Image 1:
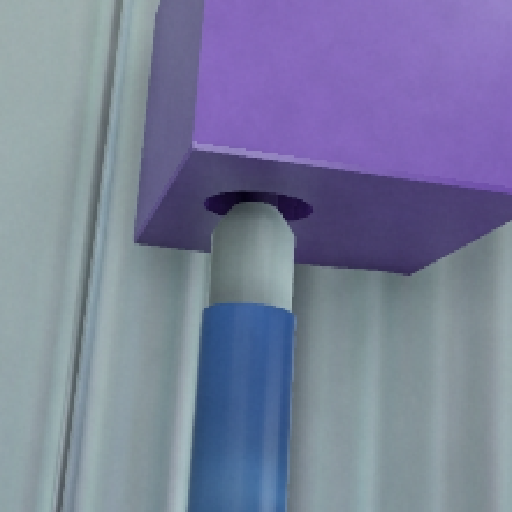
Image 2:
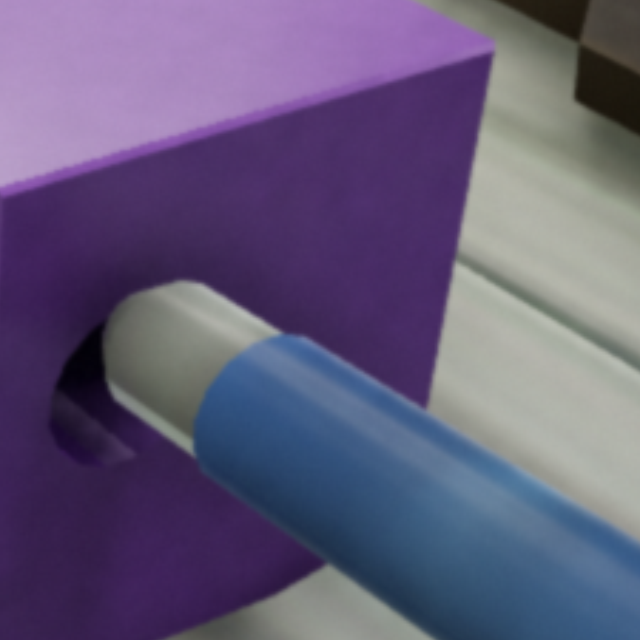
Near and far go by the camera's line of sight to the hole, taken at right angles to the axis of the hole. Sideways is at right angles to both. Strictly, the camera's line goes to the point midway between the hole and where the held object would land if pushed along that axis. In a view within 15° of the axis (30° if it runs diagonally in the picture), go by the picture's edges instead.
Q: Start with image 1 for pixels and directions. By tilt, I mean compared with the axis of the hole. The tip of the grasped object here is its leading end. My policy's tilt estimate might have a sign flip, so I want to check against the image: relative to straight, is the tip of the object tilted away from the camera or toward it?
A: The tip is tilted away from the camera.
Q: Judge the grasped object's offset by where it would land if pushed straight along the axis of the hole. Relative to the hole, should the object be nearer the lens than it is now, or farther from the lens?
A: Farther
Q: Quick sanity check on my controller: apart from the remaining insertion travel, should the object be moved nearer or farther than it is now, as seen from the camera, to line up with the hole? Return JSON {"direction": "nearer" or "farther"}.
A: {"direction": "farther"}
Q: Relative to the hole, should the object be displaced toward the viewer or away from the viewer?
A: Away from the viewer
